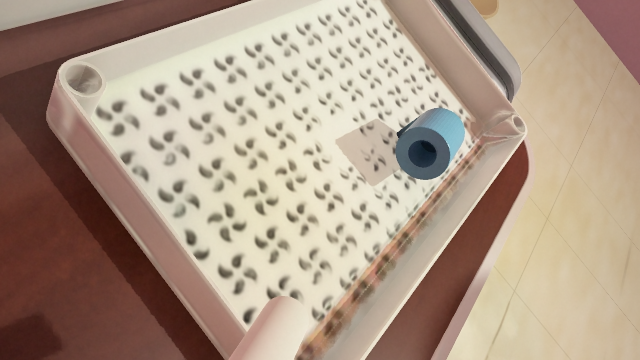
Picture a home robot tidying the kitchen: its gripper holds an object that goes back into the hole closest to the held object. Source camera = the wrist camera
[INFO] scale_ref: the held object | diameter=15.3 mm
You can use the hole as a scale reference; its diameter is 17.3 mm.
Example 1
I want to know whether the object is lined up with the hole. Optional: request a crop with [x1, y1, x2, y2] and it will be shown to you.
[150, 30, 480, 360]
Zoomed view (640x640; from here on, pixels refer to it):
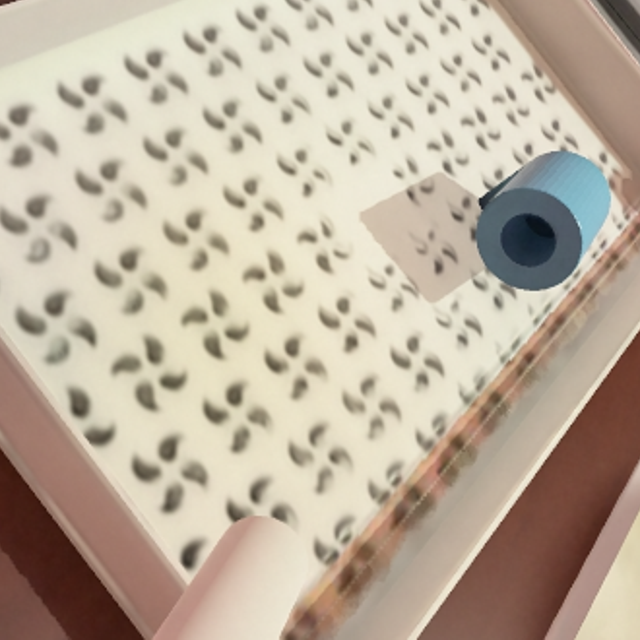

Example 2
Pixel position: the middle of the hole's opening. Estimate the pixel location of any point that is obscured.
[528, 240]

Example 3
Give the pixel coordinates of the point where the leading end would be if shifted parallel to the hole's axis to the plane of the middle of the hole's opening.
[527, 231]

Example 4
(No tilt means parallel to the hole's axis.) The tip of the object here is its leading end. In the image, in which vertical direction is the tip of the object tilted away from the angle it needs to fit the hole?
Down

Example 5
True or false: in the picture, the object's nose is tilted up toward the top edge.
False

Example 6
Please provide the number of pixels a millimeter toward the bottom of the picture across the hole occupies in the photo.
3.0

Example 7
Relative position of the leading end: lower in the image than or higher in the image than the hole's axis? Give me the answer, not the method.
higher

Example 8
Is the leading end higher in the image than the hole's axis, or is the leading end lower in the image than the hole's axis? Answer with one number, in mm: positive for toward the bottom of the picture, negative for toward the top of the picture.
-3.0

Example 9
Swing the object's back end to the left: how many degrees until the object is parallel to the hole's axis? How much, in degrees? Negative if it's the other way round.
+13

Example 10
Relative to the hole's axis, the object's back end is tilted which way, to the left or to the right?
right

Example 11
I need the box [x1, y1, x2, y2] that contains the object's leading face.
[217, 516, 308, 602]

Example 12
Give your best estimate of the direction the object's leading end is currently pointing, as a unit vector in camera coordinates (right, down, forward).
[0.19, -0.20, 0.96]
